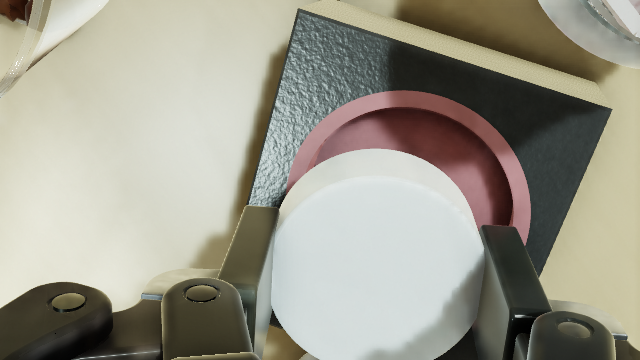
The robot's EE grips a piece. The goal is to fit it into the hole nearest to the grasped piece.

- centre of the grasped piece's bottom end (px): [374, 244]
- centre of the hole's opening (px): [403, 211]
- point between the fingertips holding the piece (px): [374, 255]
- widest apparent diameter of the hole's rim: 214 px
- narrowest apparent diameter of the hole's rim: 198 px
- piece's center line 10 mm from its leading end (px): [375, 265]
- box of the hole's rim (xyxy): [300, 106, 513, 307]
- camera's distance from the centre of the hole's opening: 17.7 cm
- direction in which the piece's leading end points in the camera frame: [0.05, -0.35, 0.94]
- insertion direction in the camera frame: [0.23, -0.30, 0.93]
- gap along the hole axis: 15.9 mm
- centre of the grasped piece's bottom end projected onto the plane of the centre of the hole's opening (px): [384, 219]
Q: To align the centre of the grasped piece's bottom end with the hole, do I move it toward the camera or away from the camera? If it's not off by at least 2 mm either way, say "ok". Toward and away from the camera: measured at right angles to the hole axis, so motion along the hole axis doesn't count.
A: toward
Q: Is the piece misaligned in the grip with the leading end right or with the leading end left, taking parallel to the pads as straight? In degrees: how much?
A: left, 1°
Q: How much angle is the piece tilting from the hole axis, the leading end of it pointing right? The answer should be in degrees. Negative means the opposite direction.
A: -11
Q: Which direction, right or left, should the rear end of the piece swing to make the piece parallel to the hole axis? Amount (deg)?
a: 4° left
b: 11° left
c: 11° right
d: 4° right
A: b
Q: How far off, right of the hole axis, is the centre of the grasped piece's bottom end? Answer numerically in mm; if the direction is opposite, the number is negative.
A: -3.4
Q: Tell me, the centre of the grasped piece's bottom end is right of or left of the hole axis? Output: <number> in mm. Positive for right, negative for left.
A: -3.4
